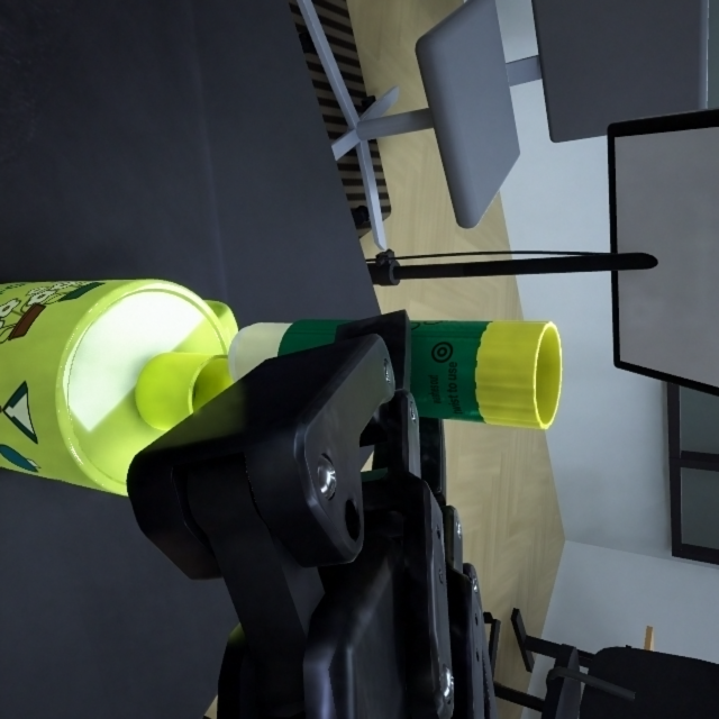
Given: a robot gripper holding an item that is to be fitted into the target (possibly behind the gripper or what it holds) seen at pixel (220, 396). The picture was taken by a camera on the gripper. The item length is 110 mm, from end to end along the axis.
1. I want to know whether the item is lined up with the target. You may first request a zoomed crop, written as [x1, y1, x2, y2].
[90, 180, 520, 610]
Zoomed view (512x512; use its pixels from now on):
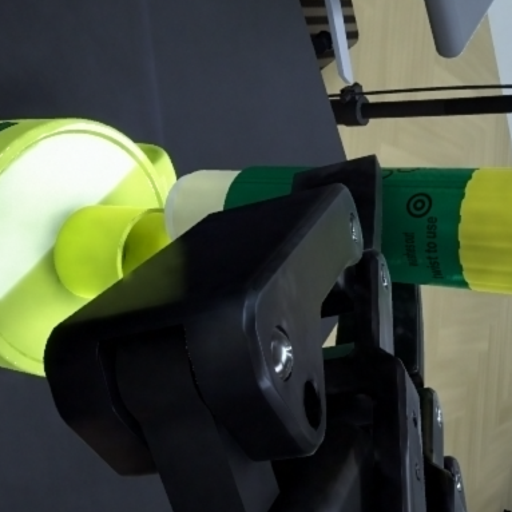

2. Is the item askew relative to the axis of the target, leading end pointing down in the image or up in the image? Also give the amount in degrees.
up, 0.2°

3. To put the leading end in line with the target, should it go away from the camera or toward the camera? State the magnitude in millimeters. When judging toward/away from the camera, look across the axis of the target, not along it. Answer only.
toward, 8 mm
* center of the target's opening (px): (155, 257)
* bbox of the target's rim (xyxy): [121, 212, 186, 302]
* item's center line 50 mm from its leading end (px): (327, 220)
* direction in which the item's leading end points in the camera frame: [-0.85, -0.04, 0.52]
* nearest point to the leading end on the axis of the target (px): (168, 258)
